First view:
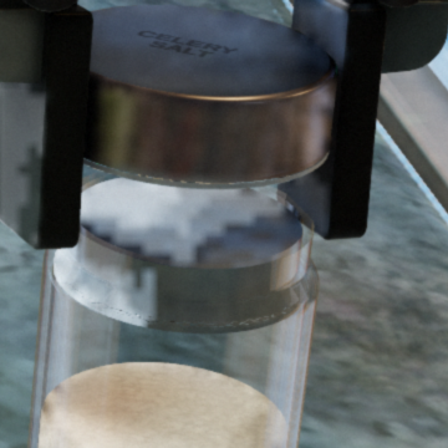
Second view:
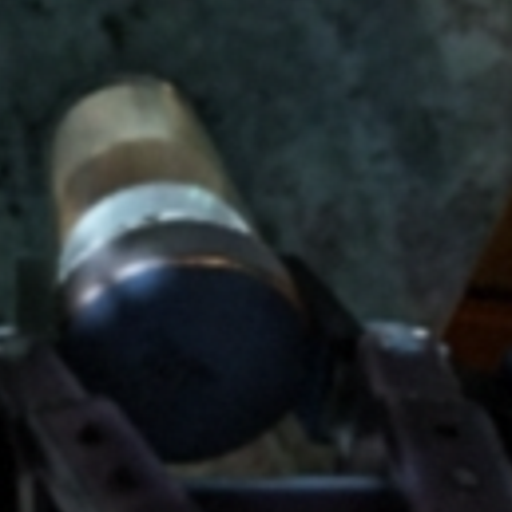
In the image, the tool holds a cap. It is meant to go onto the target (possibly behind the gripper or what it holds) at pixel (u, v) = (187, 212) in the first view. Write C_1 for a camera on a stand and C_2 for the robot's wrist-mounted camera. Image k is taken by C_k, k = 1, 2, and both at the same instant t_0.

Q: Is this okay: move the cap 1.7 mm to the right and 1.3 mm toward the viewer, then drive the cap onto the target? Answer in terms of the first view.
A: Not yet. Swing the cap's rear end 2 deg toward the viewer, pivoting on its leading end. Then make that move, and guide it straight on.
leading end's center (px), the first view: (185, 136)
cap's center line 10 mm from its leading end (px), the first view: (191, 76)
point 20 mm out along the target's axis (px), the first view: (201, 95)
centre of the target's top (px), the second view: (163, 298)
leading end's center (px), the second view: (168, 325)
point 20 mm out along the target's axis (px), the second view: (179, 357)
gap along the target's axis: 12.3 mm
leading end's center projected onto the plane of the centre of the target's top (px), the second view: (158, 290)
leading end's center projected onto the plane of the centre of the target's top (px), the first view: (177, 208)

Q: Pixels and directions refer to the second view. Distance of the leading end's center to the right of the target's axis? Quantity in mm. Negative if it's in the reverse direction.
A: -0.4

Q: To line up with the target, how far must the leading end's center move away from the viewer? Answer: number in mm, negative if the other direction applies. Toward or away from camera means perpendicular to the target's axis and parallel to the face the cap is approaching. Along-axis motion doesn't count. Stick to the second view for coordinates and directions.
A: 2.1

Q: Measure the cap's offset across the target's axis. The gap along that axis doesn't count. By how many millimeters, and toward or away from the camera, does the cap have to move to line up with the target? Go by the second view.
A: 2.1 mm away from the camera.
